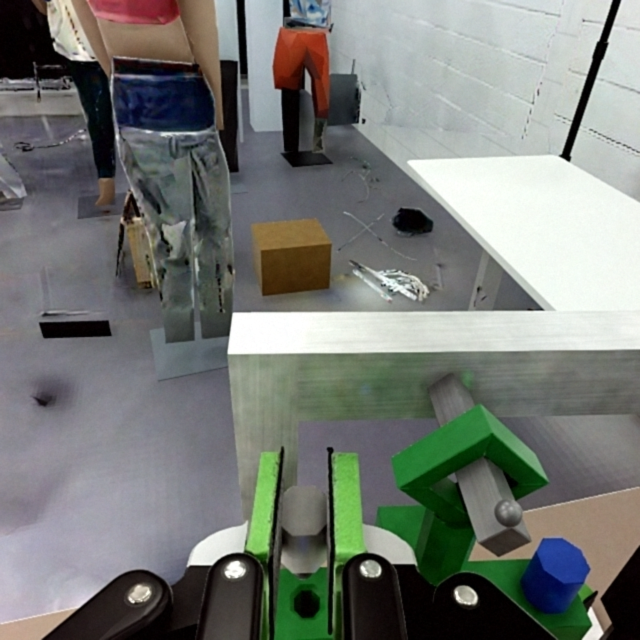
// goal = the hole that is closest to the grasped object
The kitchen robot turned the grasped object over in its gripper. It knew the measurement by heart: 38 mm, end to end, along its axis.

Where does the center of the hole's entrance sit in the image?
(307, 601)

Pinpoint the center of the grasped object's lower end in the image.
(303, 574)

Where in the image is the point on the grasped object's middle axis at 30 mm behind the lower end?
(303, 524)

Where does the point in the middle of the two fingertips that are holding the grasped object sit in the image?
(304, 486)

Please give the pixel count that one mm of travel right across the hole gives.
2.9

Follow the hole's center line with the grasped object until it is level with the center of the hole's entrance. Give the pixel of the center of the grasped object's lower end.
(302, 597)

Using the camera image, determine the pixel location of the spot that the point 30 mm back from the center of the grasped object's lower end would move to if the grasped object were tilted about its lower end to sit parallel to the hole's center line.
(304, 521)

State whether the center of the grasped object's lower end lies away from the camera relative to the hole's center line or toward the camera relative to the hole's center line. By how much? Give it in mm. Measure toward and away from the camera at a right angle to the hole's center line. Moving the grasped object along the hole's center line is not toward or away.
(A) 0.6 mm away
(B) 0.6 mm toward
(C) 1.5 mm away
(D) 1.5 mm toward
C

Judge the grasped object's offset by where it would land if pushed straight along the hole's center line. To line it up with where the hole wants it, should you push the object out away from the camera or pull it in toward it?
Pull in

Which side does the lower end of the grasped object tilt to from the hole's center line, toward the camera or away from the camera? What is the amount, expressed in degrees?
Away, 2°
